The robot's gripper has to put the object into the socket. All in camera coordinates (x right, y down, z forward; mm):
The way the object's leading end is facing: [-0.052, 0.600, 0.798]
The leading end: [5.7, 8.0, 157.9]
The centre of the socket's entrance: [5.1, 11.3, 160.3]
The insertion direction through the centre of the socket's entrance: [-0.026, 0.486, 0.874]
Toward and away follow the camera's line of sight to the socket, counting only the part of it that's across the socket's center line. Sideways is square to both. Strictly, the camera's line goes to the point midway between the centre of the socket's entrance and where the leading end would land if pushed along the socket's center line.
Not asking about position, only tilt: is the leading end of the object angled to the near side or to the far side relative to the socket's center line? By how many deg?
Near side, 8°

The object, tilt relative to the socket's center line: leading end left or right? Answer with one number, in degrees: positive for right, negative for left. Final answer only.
0

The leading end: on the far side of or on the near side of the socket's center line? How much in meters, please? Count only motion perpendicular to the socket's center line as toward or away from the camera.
Far side, 0.0018 m

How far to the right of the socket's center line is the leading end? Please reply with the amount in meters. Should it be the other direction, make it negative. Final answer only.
0.0003
